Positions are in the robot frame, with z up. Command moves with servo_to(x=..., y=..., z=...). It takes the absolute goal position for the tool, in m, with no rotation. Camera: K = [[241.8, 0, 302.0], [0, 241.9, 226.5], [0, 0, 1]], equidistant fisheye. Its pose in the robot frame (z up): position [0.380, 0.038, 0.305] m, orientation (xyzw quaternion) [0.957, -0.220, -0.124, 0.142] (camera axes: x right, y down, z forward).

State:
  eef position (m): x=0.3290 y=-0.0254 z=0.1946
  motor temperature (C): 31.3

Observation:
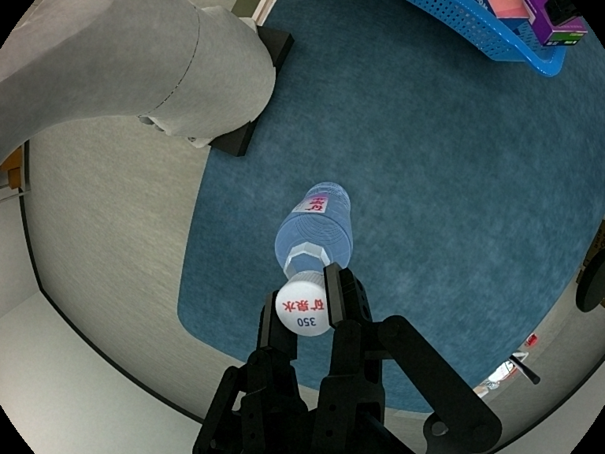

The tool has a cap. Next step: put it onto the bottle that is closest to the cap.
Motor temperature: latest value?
31.3 C

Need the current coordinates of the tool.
x=0.3290 y=-0.0254 z=0.1946

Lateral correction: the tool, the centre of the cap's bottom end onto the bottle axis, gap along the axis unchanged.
servo_to(x=0.3273, y=-0.0143, z=0.1946)
